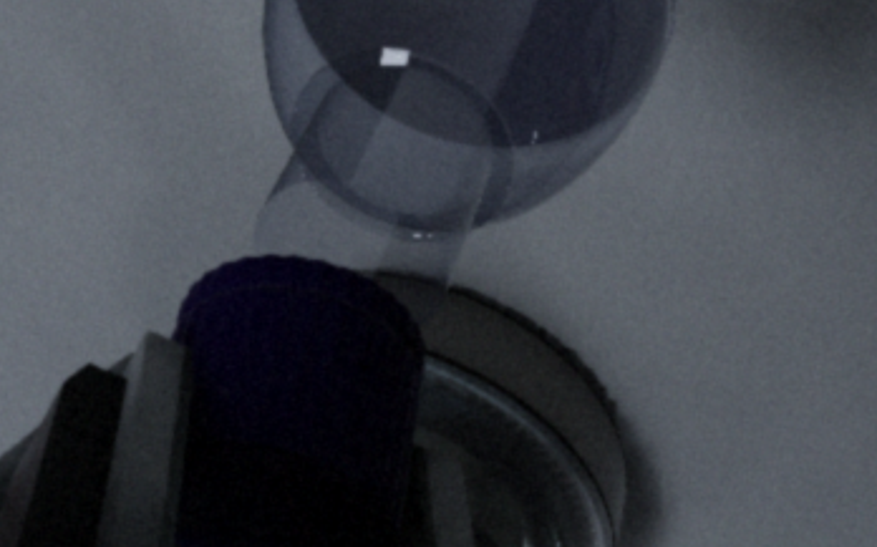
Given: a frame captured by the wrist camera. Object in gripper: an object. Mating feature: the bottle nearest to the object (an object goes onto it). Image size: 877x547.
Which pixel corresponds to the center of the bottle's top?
[398, 152]

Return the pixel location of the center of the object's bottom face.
[302, 332]

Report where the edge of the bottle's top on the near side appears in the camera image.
[438, 66]

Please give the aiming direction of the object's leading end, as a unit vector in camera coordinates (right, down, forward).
[0.20, -0.70, 0.69]

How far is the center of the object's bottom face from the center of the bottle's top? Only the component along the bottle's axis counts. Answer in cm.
3.2 cm

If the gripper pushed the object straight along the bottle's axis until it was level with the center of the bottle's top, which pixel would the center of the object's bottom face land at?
[375, 177]

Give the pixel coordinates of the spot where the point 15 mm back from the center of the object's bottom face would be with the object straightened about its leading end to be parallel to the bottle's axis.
[260, 422]

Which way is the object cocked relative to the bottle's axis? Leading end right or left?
left

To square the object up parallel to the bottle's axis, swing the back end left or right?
left

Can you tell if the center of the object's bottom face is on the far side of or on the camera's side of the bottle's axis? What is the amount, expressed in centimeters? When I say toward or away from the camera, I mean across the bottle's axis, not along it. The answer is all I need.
0.6 cm to the far side

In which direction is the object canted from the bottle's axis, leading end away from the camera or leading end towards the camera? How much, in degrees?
6 degrees towards

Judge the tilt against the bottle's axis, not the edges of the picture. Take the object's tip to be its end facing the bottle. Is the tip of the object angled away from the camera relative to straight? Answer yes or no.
no
